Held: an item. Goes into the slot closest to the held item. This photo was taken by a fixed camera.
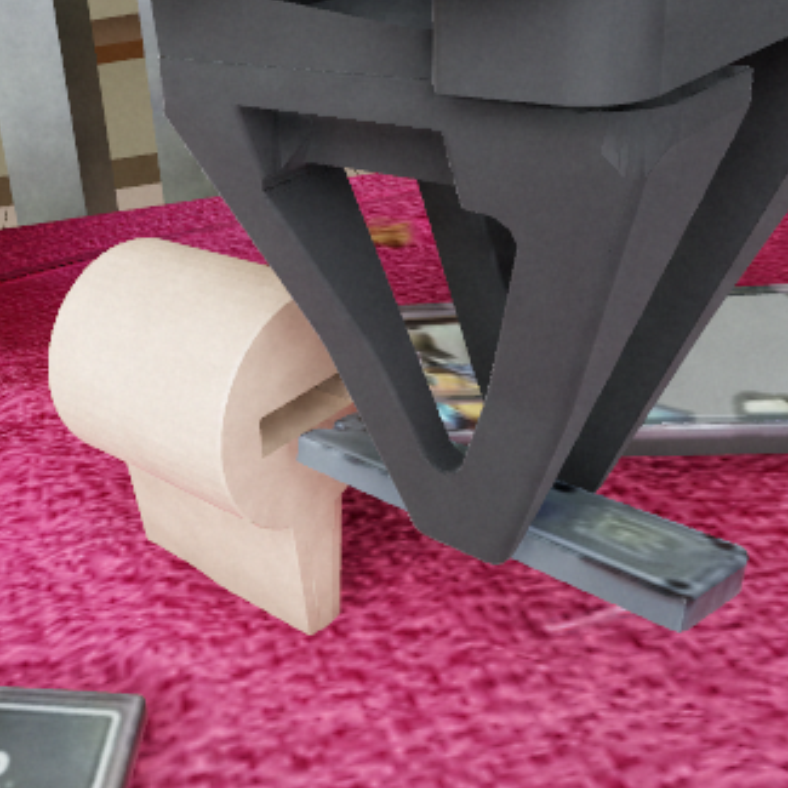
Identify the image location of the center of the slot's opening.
(310, 409)
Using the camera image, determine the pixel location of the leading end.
(327, 431)
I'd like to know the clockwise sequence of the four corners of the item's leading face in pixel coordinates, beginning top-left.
(293, 430), (362, 408), (360, 432), (291, 455)
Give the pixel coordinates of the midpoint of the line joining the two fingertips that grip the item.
(507, 512)
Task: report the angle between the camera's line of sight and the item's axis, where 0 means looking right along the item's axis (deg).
55.2°
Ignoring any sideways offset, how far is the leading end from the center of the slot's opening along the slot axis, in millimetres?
4.1 mm
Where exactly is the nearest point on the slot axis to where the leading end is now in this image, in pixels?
(328, 415)
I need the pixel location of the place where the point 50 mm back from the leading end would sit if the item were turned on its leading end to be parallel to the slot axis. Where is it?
(607, 537)
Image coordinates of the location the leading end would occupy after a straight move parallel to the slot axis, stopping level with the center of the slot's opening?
(309, 424)
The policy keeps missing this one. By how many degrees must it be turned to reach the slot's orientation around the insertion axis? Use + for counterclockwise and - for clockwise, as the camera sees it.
12.6°
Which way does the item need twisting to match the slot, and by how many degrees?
Counterclockwise, 12.6°
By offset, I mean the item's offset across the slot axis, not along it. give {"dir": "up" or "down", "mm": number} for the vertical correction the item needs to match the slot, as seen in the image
{"dir": "up", "mm": 2.6}
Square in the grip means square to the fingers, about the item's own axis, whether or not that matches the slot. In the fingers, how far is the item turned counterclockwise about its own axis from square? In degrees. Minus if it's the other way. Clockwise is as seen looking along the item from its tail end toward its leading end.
-11.4
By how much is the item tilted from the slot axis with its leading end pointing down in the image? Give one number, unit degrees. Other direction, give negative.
-0.9
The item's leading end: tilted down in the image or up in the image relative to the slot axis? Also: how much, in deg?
Up, 0.9°
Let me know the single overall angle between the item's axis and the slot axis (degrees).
0.9°
